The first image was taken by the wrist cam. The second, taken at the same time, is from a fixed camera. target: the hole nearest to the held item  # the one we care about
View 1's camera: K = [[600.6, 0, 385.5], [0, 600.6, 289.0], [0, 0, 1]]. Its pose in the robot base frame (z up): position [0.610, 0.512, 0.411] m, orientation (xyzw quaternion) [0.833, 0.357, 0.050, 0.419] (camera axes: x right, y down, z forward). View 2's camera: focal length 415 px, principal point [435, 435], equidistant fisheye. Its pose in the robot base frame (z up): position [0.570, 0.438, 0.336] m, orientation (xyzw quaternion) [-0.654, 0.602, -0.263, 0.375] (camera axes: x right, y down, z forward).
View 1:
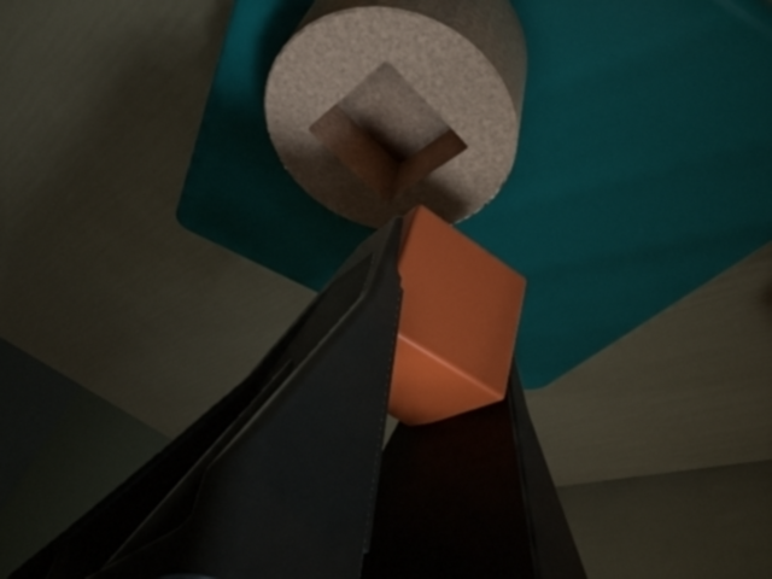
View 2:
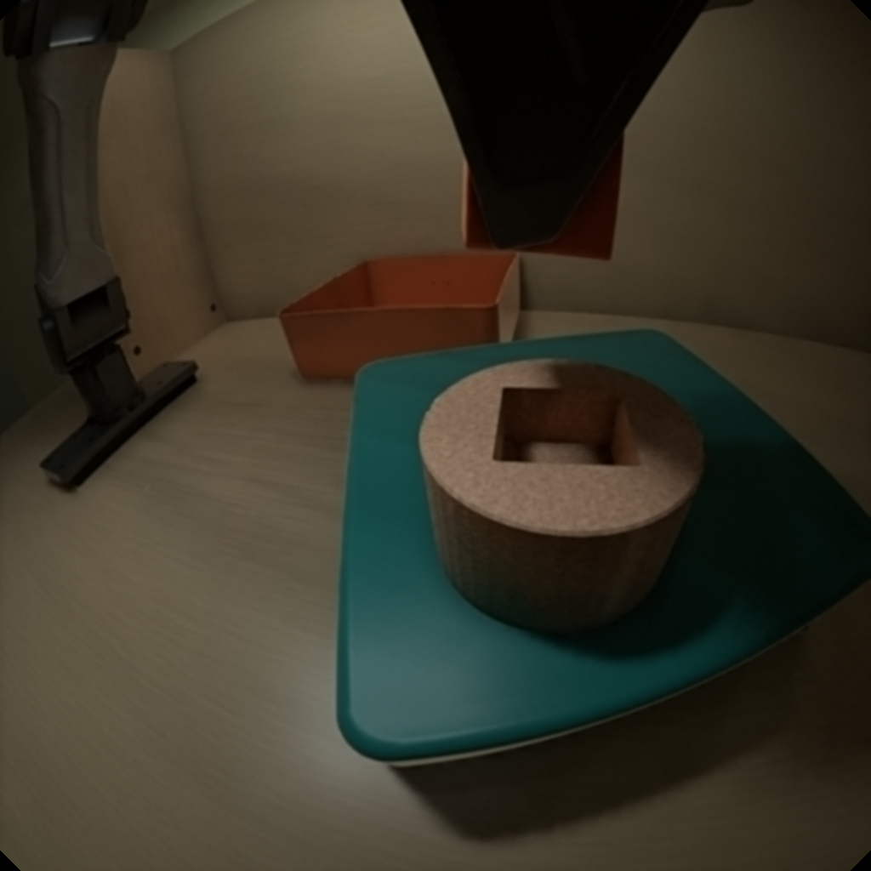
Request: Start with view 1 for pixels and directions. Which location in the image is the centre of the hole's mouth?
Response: [386, 138]
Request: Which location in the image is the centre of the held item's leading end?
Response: [433, 269]
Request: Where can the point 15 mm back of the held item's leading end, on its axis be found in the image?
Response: [416, 323]
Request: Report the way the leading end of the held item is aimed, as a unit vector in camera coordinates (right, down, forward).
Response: [0.28, -0.78, 0.56]
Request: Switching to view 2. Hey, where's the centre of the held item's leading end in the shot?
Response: [528, 242]
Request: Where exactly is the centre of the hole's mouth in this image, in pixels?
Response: [564, 421]
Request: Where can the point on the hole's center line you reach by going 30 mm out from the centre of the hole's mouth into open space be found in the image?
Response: [571, 292]
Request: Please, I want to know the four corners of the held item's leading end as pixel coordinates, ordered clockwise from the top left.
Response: [461, 230], [574, 239], [612, 262], [464, 250]
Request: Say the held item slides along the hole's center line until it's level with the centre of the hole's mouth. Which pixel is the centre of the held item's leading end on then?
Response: [530, 381]
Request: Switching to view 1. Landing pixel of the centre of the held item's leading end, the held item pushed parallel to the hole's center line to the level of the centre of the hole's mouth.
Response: [456, 169]
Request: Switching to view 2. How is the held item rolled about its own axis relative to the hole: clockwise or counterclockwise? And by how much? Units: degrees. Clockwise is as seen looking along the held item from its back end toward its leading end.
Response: 9° counterclockwise
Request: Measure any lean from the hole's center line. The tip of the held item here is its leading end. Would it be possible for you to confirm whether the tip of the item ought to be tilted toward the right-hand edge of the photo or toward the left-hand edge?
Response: It ought to be tilted toward the right-hand edge.
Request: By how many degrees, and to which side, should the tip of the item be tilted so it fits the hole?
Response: 6° to the right
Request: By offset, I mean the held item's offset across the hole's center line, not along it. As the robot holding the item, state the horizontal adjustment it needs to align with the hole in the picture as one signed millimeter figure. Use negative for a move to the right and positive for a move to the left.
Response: -8.8 mm
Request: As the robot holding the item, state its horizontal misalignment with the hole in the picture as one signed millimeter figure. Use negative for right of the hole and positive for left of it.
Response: +8.8 mm
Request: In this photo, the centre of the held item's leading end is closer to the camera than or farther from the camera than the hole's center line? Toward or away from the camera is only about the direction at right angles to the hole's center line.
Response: farther
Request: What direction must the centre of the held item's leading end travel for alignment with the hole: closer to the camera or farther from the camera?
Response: closer
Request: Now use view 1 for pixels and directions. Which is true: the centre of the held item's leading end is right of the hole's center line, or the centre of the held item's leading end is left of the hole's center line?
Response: right
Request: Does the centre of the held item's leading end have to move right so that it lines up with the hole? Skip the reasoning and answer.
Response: no
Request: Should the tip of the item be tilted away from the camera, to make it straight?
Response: Yes
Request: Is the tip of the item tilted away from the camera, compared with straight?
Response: No
